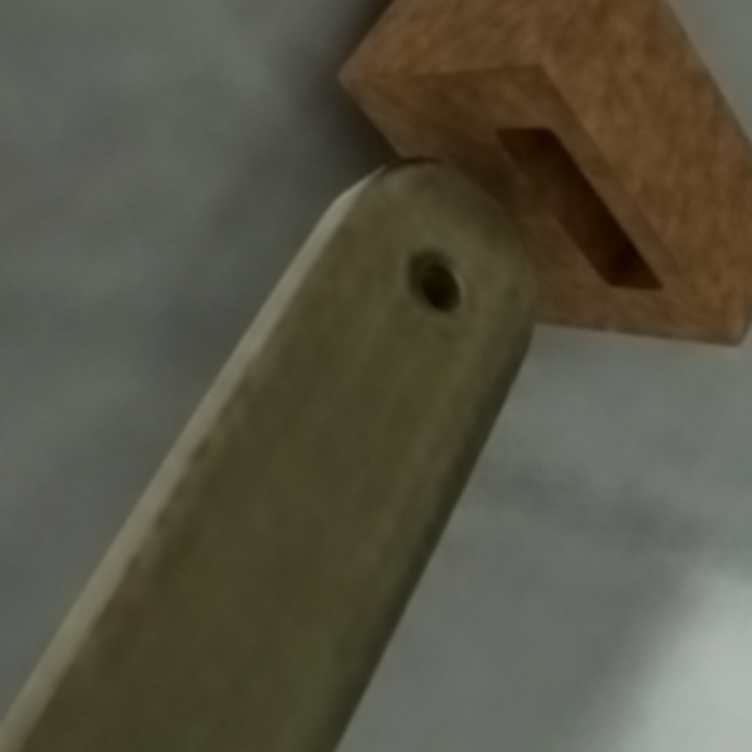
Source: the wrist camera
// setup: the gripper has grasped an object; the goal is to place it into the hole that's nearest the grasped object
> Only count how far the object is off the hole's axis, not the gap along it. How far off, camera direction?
4.0 mm too far from the camera.
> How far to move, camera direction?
4.0 mm toward the camera.
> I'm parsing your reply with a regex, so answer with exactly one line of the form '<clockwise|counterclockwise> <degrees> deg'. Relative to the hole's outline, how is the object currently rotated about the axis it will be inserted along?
counterclockwise 16 deg
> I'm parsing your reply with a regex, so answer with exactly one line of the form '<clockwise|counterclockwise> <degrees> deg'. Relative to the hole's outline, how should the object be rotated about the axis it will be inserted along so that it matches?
clockwise 16 deg
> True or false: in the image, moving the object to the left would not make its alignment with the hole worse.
False
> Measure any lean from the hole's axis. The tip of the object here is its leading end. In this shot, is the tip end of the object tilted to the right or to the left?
It's tilted to the left.
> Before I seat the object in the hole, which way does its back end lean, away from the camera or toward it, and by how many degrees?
Toward the camera, by 20 degrees.
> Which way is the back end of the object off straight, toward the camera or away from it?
Toward the camera, by 20°.
